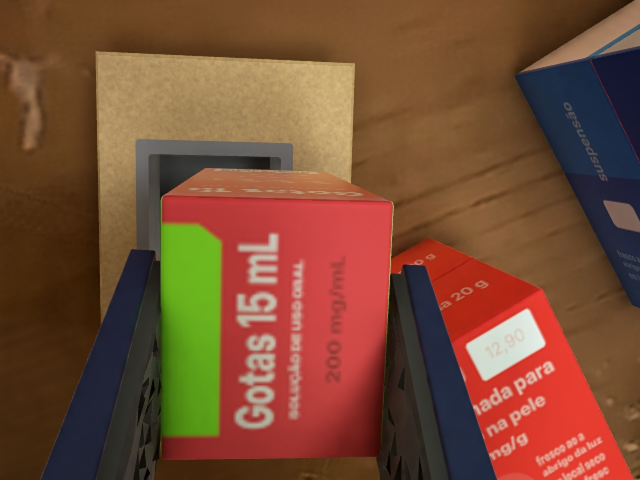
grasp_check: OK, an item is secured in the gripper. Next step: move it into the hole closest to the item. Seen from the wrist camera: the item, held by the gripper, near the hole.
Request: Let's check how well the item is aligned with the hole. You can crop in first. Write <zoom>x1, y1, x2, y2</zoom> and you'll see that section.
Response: <zoom>30, 40, 380, 390</zoom>
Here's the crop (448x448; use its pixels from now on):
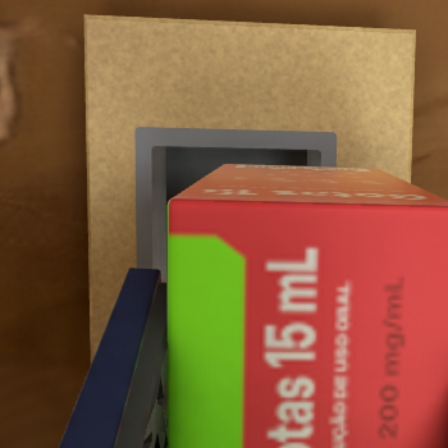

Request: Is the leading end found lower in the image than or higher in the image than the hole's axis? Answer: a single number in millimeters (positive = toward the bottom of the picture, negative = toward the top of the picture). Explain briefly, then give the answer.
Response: Leading end at (300, 258), hole at (237, 244)
Gap along the axis ≈ 14.4 mm
Pushed straight in, it lands at (295, 249)
Its miss has a component of 5.6 px toward the bottom of the picture
Scale that way ≈ 4.34 px/mm
Offset = 5.6 / 4.34 = 1.3 mm
=> 1.3

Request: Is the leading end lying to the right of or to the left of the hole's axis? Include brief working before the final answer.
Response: Leading end at (300, 258), hole at (237, 244)
Gap along the axis ≈ 14.4 mm
Pushed straight in, it lands at (295, 249)
Its miss has a component of 58.3 px to the right
Scale that way ≈ 4.41 px/mm
Offset = 58.3 / 4.41 = 13.2 mm
=> right

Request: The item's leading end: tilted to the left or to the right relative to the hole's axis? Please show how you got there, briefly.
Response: Leading end at (300, 258)
50 mm back along its center line: (306, 307)
If it were straight, that would be at (323, 305)
The difference has a component of 17.0 px to the left
At about 6.38 px/mm, that's 17.0 / 6.38 = 2.7 mm
Its back end leans asin(2.7 / 50) = 3° that way, so its leading end points to the right
=> right

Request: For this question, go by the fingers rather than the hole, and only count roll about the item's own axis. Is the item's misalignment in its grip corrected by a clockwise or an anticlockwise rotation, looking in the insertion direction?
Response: Clockwise
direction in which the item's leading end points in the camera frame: [-0.10, -0.15, 0.98]
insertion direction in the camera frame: [-0.15, -0.14, 0.98]
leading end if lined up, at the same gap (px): (237, 253)
